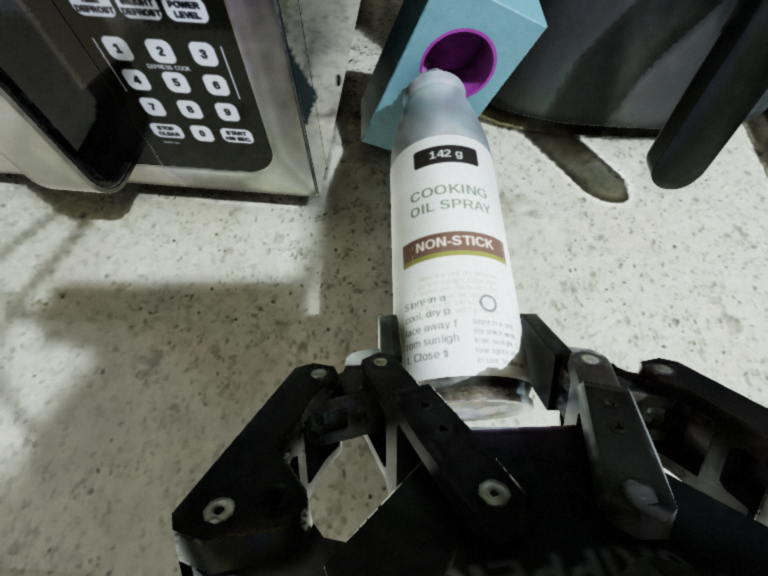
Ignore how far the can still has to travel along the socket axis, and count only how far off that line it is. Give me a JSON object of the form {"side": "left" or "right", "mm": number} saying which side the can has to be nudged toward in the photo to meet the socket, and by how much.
{"side": "right", "mm": 16}
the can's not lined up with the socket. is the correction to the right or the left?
to the right
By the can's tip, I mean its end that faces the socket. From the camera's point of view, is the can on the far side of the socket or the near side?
The far side
